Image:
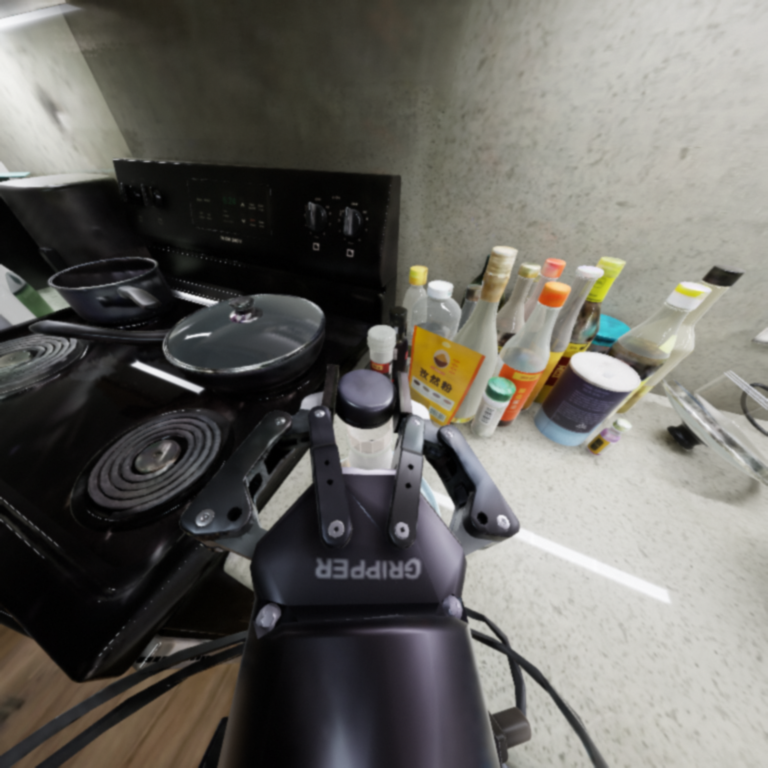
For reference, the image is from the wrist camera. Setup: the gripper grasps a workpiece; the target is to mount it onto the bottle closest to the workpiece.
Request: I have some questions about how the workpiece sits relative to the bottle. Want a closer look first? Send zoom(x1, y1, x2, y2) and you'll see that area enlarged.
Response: zoom(320, 370, 420, 470)
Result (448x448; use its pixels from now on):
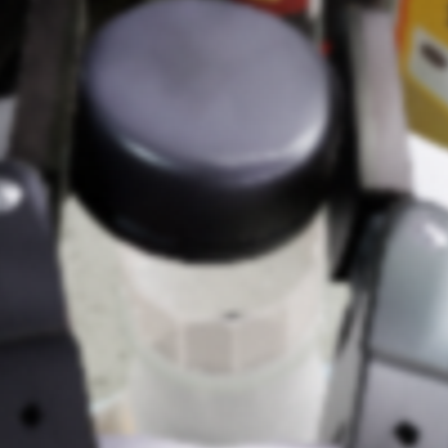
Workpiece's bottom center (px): (198, 159)
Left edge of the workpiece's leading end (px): (62, 150)
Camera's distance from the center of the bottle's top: 19.5 cm
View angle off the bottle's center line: 38 deg
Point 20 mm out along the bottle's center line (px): (220, 158)
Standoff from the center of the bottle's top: 24 mm
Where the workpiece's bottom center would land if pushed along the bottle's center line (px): (202, 254)
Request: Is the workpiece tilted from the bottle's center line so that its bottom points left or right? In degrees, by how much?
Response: 9 deg left
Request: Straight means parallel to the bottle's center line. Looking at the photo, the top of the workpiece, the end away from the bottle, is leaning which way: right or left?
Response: right
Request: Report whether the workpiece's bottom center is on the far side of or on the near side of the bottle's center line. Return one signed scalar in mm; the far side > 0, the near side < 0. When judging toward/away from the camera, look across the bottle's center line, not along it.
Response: -3
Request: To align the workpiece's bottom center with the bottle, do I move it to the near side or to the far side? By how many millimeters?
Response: 3 mm to the far side
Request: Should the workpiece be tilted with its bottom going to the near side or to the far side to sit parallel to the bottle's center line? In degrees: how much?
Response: 1 deg to the far side
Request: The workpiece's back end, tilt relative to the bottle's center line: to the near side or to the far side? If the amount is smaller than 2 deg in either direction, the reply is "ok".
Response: ok
